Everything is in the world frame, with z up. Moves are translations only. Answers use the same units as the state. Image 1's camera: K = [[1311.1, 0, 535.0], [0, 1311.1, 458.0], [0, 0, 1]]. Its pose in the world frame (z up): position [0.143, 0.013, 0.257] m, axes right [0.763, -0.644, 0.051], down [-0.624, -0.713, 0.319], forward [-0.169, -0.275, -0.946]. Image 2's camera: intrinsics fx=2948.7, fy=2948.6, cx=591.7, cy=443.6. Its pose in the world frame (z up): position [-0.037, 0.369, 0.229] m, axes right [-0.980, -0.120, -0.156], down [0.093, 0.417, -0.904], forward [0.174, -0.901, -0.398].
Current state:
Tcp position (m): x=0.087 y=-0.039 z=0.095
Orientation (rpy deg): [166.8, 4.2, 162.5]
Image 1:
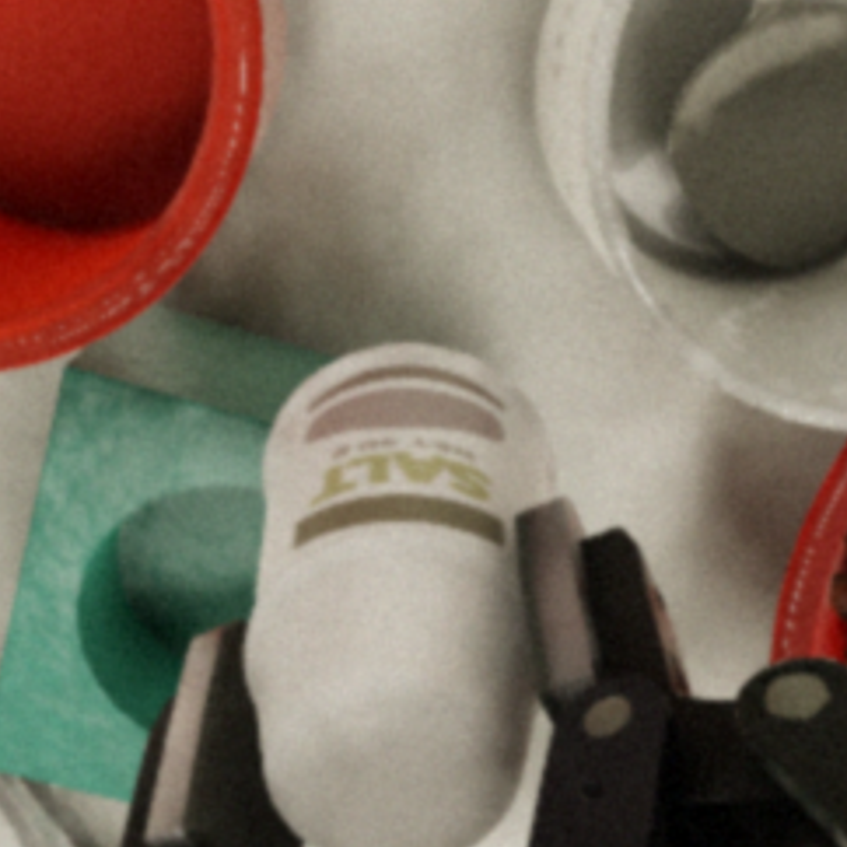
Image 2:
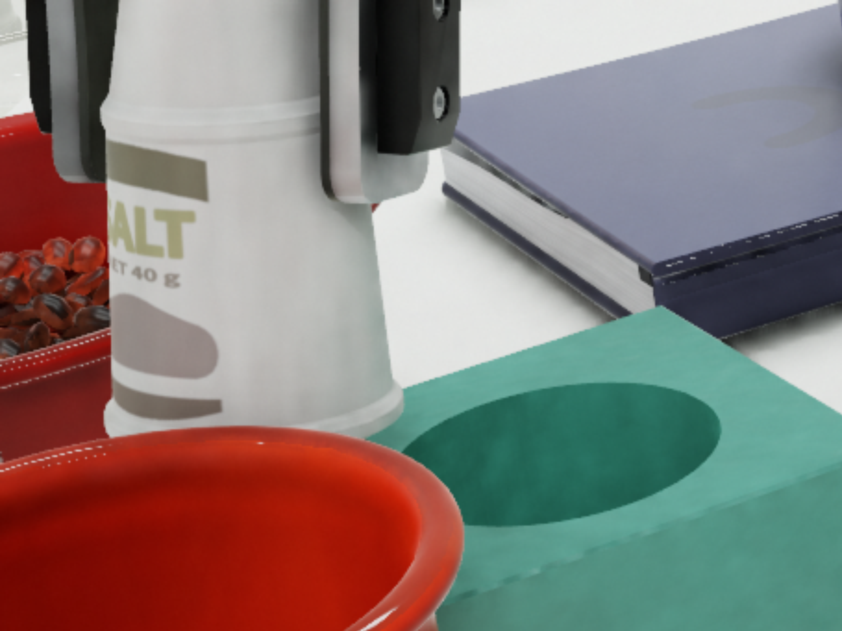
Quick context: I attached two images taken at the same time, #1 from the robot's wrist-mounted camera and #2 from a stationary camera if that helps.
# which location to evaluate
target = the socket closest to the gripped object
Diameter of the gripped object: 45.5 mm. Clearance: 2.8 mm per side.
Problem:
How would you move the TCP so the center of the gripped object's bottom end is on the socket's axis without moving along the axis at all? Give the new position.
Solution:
x=0.042 y=-0.041 z=0.095
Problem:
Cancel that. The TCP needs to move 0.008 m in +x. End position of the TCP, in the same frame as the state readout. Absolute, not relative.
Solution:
x=0.095 y=-0.039 z=0.095
